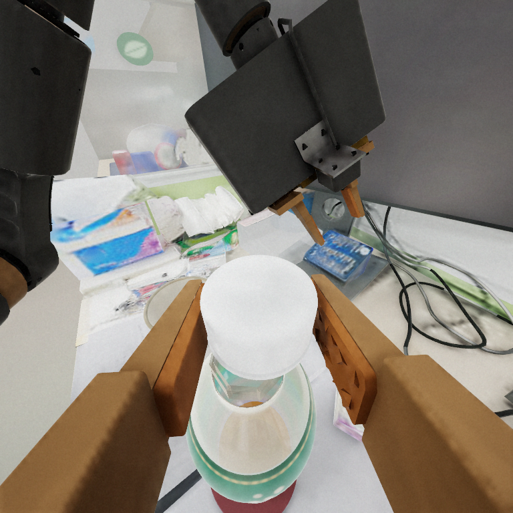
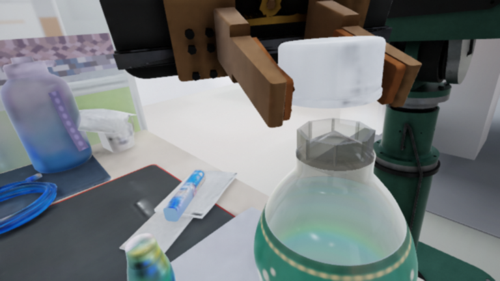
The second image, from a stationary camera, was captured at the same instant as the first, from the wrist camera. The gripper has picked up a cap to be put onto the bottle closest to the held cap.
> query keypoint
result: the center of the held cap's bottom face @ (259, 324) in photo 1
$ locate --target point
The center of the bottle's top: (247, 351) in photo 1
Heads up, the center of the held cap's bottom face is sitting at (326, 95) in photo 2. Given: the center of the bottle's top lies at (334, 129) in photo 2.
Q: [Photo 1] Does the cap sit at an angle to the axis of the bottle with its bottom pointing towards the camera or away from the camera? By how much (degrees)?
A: 0.2° towards
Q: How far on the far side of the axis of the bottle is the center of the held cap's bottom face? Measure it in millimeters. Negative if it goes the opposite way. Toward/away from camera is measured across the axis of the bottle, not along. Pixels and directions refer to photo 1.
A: 1.4
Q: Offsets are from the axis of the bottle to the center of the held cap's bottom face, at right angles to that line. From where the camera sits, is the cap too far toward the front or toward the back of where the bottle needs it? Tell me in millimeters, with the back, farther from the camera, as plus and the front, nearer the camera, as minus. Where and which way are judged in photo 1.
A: +1.4 mm
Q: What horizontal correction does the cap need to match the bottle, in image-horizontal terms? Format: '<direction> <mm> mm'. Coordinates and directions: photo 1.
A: left 4.2 mm
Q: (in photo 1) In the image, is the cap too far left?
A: No
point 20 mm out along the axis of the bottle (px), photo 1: (243, 315)
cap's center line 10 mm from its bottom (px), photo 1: (258, 303)
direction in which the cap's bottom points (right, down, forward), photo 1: [0.02, 0.79, 0.62]
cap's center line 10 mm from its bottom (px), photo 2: (328, 61)
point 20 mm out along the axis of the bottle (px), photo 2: (337, 69)
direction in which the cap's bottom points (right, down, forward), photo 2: [0.07, 0.92, 0.39]
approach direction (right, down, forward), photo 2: [0.08, 0.92, 0.39]
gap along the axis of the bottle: 12.8 mm
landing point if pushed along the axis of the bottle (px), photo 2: (325, 133)
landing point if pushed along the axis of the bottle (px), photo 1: (259, 346)
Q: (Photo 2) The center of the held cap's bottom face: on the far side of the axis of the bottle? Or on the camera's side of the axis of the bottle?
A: camera's side
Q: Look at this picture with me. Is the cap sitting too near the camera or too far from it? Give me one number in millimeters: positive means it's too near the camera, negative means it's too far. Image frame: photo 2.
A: +3.4 mm
